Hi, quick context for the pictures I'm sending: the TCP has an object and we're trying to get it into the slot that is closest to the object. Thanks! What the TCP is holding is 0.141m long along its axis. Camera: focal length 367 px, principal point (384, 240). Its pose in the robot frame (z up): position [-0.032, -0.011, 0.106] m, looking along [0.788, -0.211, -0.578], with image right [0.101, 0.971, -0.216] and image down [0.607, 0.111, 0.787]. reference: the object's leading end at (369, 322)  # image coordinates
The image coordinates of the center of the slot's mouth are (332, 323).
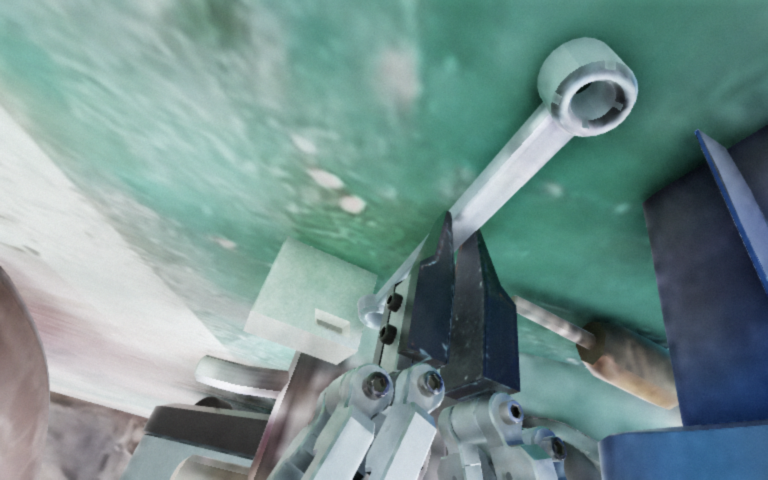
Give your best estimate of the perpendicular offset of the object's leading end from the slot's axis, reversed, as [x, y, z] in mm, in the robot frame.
[-7.5, -12.7, 2.0]

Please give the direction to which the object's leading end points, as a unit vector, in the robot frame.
[0.83, -0.52, 0.19]

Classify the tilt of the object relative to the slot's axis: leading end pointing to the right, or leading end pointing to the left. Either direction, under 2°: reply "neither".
Left

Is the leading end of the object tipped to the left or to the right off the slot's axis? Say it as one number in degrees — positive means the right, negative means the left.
-4.2

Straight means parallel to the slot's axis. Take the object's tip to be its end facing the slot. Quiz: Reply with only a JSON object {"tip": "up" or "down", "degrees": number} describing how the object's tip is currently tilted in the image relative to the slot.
{"tip": "down", "degrees": 10.4}

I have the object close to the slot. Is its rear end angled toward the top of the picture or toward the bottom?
Top

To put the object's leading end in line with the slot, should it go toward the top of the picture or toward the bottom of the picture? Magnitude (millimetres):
Up, 2 mm

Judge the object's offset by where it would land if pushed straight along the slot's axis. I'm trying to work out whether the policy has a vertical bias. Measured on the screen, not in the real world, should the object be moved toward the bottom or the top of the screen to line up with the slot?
Top

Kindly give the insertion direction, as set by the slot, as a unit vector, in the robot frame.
[0.86, -0.51, 0.00]
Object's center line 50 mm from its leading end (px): (423, 266)
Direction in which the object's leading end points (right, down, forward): [-0.46, 0.60, 0.65]
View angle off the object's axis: 38.1°
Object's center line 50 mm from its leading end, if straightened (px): (417, 284)
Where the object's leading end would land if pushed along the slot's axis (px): (359, 329)
